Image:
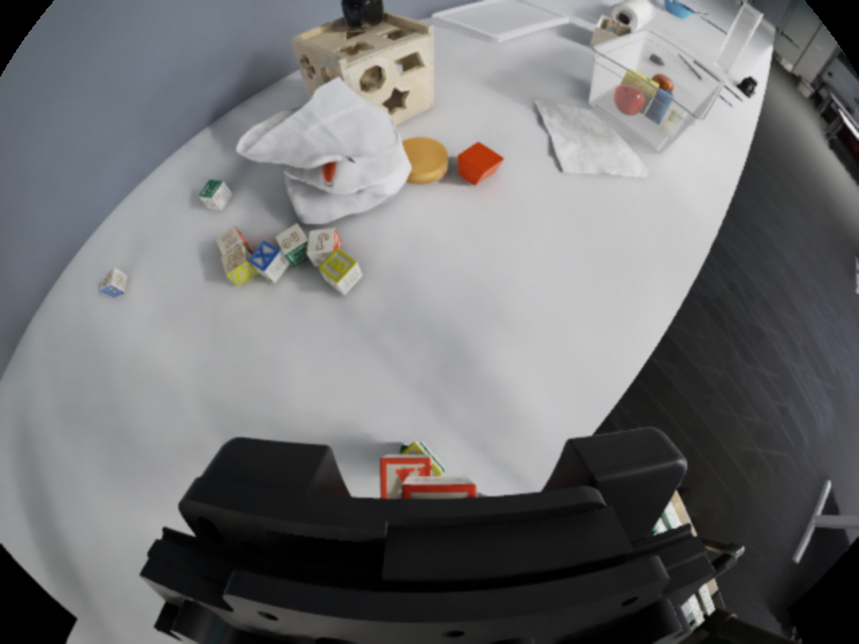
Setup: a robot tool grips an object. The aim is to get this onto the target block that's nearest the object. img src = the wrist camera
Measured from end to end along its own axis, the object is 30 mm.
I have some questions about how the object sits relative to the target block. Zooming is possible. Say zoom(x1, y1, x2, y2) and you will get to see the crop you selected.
zoom(340, 400, 550, 610)
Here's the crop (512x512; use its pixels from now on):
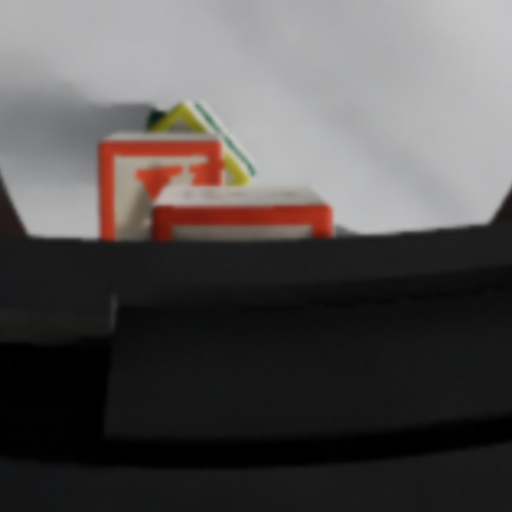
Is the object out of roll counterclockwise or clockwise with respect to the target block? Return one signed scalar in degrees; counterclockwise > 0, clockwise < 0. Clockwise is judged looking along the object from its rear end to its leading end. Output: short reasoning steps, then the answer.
Across its leading end, its midline runs from [162, 255] to [313, 255]
Matched to the target block, that would run from [162, 256] to [313, 254]
So it's rolled about 1° clockwise
Answer: -1
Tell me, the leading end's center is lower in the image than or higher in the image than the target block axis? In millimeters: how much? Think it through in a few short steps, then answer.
Leading end at [238, 256], target block at [161, 201]
Gap along the axis ≈ 33.8 mm
Pushed straight on, it lands at [236, 227]
Its miss has a component of 25.1 px down in the image
Scale that way ≈ 3.99 px/mm
Offset = 25.1 / 3.99 = 6.3 mm
Answer: 6.3 mm lower
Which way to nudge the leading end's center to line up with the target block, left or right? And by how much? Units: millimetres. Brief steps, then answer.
Leading end at [238, 256], target block at [161, 201]
Gap along the axis ≈ 33.8 mm
Pushed straight on, it lands at [236, 227]
Its miss has a component of 74.8 px right
Scale that way ≈ 4.21 px/mm
Offset = 74.8 / 4.21 = 17.8 mm
Answer: 17.8 mm left
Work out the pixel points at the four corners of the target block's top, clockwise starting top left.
[97, 139], [224, 140], [226, 261], [98, 260]
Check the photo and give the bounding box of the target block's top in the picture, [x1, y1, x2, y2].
[97, 139, 226, 261]
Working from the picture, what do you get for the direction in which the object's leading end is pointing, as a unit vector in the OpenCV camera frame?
[0.00, 0.32, 0.95]
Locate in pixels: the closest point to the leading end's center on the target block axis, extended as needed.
[148, 225]
